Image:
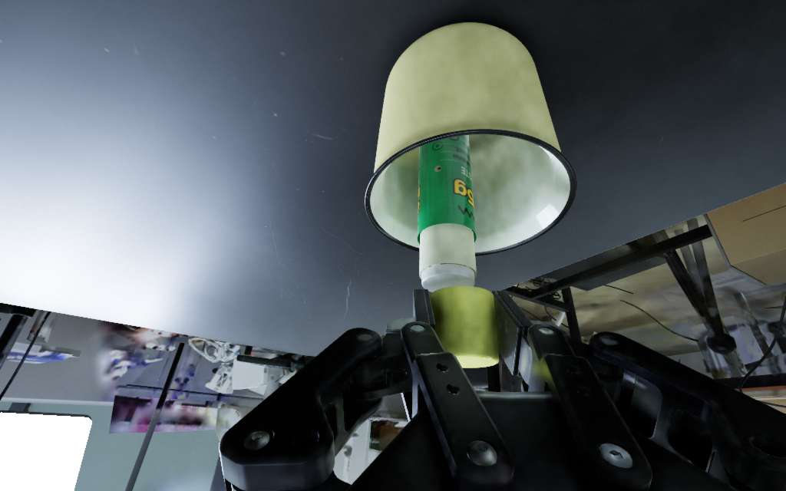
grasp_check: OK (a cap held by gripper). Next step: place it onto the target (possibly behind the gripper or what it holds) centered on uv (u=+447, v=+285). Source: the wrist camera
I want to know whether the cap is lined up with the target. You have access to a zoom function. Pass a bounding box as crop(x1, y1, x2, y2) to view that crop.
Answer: crop(410, 250, 560, 400)
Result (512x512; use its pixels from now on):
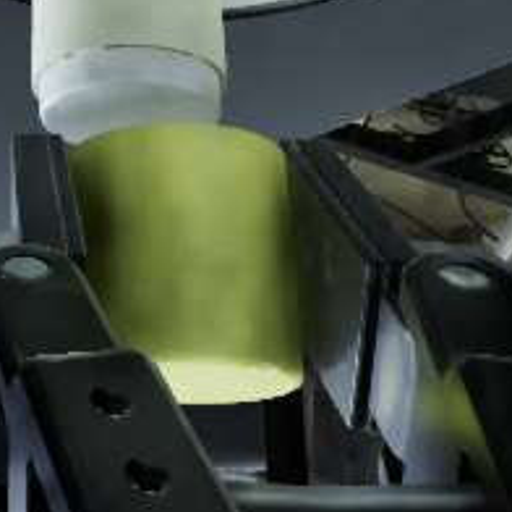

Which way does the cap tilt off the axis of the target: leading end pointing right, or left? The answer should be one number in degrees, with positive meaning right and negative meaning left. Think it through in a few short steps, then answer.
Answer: Leading end at [172, 162]
20 mm back along its center line: [179, 307]
If it were straight, that would be at [178, 307]
The difference has a component of 0.8 px right
At about 7.75 px/mm, that's 0.8 / 7.75 = 0.1 mm
Its back end leans asin(0.1 / 20) = 0° that way
=> 0

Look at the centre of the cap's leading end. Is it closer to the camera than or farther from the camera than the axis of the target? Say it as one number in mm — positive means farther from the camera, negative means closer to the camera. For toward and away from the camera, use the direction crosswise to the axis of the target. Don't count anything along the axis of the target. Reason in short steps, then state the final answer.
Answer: Leading end at [172, 162], target at [129, 120]
Gap along the axis ≈ 4.2 mm
Pushed straight on, it lands at [171, 134]
Its miss has a component of 14.2 px farther from the camera
Scale that way ≈ 2.81 px/mm
Offset = 14.2 / 2.81 = 5.1 mm
=> 5.1

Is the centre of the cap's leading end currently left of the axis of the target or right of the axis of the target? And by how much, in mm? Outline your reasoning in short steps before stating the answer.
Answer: Leading end at [172, 162], target at [129, 120]
Gap along the axis ≈ 4.2 mm
Pushed straight on, it lands at [171, 134]
Its miss has a component of 41.9 px right
Scale that way ≈ 7.26 px/mm
Offset = 41.9 / 7.26 = 5.8 mm
=> 5.8 mm right
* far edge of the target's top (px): [131, 154]
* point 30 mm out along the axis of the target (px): [134, 342]
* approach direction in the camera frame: [0.06, -0.87, 0.49]
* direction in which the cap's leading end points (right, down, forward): [0.05, -0.88, 0.47]
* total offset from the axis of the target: 7.7 mm
